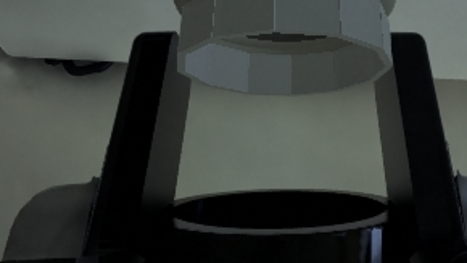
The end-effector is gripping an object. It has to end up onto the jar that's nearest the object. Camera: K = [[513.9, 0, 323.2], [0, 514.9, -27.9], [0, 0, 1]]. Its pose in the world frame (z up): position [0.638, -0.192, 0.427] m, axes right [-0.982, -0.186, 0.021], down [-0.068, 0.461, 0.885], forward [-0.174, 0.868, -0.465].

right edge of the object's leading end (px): (405, 203)
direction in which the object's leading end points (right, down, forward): [0.00, -0.96, 0.26]
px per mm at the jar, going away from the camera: 1.7
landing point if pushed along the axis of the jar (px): (282, 82)

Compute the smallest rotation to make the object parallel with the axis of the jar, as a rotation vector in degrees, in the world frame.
[12, 1, 0]
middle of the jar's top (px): (284, 69)
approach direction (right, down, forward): [-0.02, -0.88, 0.47]
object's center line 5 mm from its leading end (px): (280, 237)

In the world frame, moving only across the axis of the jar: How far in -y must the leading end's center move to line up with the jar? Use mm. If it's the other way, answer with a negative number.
+8.6
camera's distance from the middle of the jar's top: 9.4 cm

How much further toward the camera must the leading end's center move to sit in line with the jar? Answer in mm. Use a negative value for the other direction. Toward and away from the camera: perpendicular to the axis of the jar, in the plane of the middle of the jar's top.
+8.6
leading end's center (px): (280, 206)
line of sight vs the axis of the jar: 73°

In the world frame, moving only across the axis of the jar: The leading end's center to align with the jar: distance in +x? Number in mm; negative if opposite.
+0.6

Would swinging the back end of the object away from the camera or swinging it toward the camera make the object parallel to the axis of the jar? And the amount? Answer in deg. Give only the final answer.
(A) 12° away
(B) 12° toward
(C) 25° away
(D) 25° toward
B

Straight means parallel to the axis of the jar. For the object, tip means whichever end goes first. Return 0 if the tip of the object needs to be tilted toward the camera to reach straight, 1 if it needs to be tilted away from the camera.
1
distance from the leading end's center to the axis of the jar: 8.6 mm
